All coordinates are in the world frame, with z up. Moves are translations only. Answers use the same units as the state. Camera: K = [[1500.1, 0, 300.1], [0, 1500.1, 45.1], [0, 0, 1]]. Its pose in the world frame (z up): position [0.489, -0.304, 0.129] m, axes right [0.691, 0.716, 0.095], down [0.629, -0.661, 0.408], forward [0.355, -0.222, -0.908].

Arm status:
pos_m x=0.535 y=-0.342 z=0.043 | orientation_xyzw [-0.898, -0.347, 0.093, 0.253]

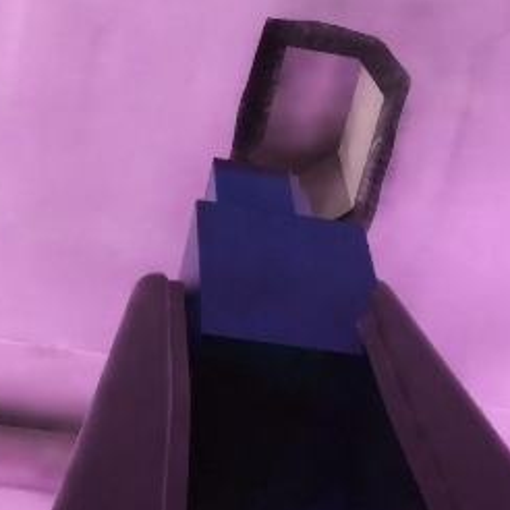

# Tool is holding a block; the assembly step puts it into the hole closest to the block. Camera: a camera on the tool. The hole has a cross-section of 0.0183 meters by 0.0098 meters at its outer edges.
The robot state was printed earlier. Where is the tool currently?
x=0.535 y=-0.342 z=0.043
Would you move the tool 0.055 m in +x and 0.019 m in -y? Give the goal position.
x=0.590 y=-0.361 z=0.043
